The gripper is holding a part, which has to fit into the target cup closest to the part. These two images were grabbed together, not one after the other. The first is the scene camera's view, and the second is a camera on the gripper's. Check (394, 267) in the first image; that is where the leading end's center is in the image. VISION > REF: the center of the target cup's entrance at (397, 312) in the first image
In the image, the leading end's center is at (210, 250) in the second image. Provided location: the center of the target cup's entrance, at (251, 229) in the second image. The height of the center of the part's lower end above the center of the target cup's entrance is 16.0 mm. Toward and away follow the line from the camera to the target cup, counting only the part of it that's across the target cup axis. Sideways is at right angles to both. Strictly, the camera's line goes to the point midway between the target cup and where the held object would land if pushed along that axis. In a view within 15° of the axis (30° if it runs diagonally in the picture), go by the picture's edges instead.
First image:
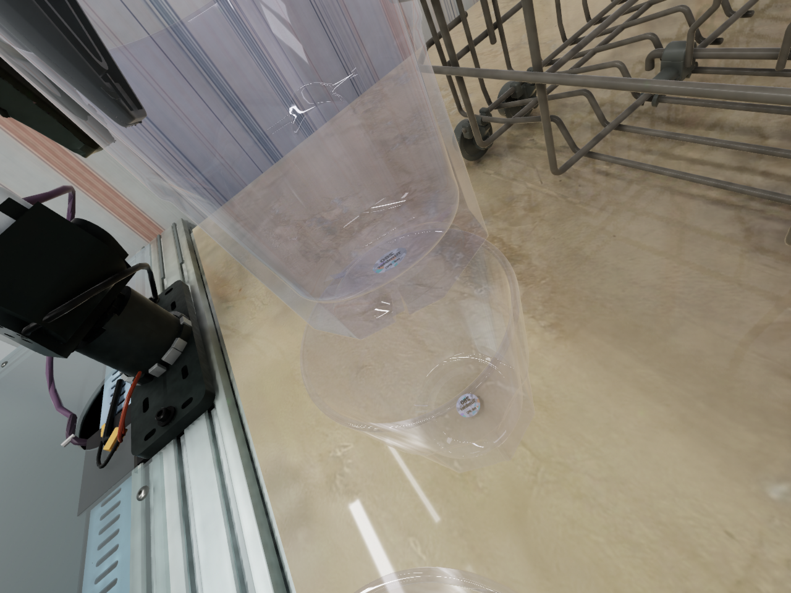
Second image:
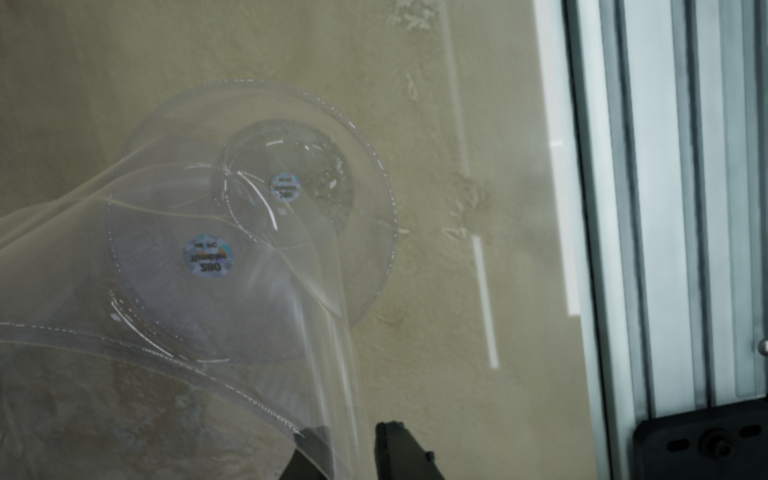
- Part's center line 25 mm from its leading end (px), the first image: (351, 202)
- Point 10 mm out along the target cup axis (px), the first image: (384, 295)
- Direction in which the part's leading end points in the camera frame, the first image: [0.50, 0.72, 0.48]
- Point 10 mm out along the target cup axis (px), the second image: (245, 237)
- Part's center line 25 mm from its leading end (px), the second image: (186, 305)
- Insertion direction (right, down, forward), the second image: [-0.05, -0.22, 0.97]
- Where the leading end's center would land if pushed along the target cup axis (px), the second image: (223, 237)
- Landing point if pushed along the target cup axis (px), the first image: (413, 296)
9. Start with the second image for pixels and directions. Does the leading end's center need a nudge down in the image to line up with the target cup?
No
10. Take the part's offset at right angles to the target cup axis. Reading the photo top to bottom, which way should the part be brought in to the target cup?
Toward the top
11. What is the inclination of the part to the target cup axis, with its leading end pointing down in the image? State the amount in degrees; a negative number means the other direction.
-15
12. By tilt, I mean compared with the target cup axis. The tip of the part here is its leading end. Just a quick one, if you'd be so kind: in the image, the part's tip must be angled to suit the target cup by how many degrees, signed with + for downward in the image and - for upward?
+15°
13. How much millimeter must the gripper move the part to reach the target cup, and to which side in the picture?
7.9 mm to the right
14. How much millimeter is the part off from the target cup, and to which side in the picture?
7.9 mm to the left
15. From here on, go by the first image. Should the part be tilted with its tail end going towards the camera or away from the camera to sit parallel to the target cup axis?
Towards
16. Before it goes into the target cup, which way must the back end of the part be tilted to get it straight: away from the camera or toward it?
The back end must be tilted 15° toward the camera.
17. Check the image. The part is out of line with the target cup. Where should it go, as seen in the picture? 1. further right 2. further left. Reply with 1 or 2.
2
